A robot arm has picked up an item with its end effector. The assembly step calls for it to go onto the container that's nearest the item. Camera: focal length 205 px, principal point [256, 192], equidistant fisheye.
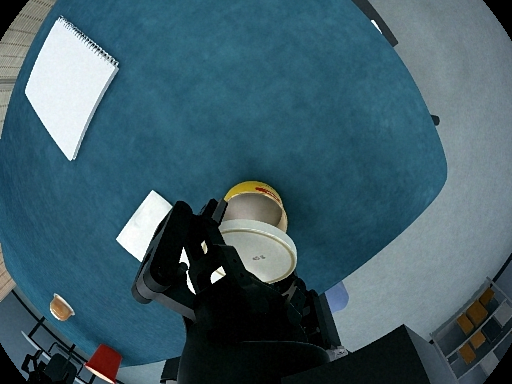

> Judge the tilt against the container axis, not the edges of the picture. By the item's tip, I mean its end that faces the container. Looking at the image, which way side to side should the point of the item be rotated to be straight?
Left

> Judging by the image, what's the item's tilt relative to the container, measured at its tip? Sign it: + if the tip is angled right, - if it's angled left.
4°

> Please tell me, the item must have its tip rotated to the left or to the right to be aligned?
To the left.

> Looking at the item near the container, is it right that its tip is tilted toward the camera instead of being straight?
Yes

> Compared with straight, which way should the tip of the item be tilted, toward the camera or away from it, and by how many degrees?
Away from the camera, 17°
